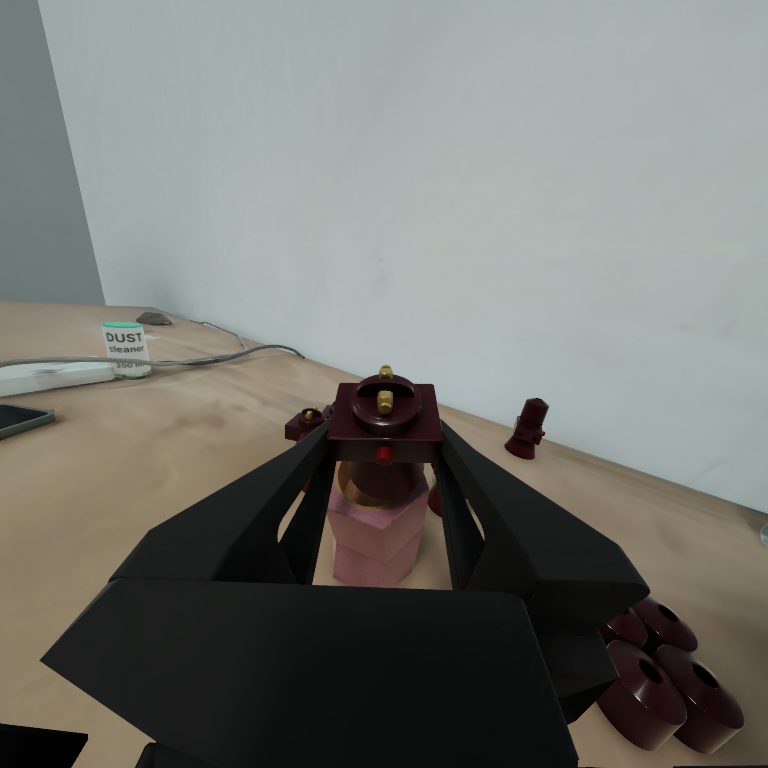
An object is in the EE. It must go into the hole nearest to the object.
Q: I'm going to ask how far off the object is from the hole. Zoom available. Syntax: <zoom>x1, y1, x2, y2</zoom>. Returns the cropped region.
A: <zoom>250, 310, 530, 590</zoom>
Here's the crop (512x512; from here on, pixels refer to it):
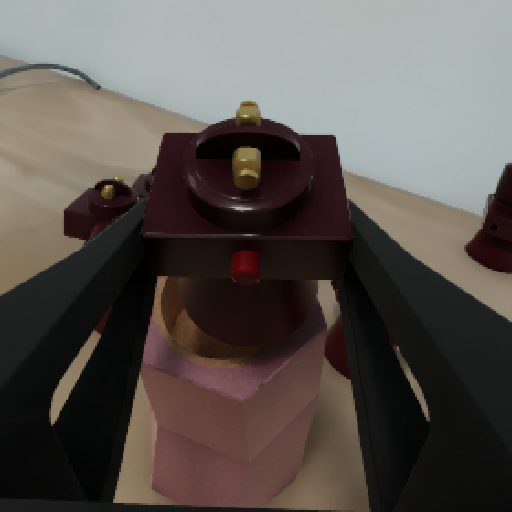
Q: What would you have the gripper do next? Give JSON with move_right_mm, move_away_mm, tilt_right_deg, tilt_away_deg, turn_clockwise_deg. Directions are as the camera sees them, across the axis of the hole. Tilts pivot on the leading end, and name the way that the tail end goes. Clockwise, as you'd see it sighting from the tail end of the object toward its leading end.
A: {"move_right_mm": -7.6, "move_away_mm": 3.6, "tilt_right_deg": -1, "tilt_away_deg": 8, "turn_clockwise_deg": 0}
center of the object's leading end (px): (248, 275)
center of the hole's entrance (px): (226, 294)
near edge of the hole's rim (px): (229, 359)
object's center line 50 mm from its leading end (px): (247, 171)
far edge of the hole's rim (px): (223, 242)
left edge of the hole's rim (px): (160, 300)
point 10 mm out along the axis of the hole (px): (224, 276)
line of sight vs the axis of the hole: 34°
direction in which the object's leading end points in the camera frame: [0.01, 0.72, 0.69]
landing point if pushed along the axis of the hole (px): (249, 301)
